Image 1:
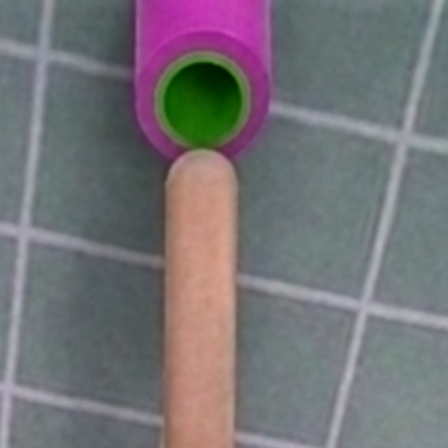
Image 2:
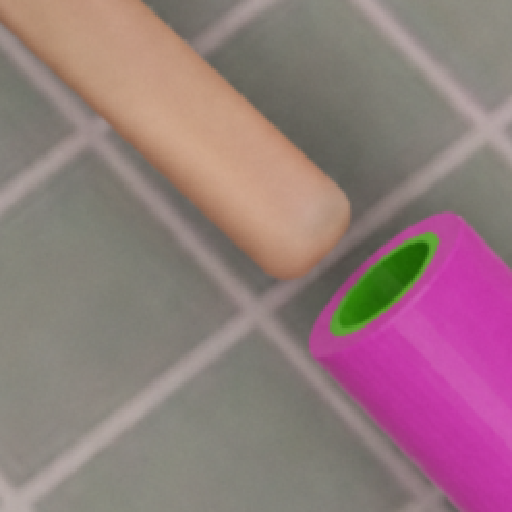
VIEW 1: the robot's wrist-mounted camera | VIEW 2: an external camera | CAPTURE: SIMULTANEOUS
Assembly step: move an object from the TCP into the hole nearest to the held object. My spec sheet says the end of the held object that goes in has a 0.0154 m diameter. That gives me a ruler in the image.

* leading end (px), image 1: (201, 167)
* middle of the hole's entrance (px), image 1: (202, 103)
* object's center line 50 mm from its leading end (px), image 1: (199, 404)
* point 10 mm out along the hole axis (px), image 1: (202, 145)
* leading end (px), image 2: (324, 250)
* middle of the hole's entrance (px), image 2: (383, 284)
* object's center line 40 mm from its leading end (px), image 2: (111, 50)
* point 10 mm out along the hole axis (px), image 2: (335, 232)
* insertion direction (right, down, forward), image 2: [0.67, 0.69, 0.27]
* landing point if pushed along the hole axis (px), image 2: (358, 286)
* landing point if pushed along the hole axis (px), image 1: (201, 138)
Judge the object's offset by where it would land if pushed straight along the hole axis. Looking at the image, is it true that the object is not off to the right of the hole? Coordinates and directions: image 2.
Yes
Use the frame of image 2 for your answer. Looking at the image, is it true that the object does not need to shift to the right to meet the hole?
No
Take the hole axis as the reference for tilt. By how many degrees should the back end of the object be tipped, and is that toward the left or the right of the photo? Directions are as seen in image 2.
3°, toward the right.
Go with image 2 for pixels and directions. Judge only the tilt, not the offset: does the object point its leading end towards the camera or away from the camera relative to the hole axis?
towards
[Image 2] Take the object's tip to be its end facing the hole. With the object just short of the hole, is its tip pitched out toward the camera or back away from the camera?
Out toward the camera
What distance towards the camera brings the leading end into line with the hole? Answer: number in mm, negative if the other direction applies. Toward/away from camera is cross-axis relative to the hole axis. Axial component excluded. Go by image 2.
+7
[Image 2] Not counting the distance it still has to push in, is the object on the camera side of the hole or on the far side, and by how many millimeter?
On the far side, 7 mm.
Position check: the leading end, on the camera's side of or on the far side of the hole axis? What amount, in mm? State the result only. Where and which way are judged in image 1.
far side, 7 mm
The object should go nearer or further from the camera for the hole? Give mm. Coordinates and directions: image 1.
Nearer, 7 mm.
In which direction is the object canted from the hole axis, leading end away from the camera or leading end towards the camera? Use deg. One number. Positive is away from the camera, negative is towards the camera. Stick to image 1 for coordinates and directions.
-10
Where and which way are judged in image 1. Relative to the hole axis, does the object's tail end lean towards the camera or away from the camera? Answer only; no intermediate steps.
away
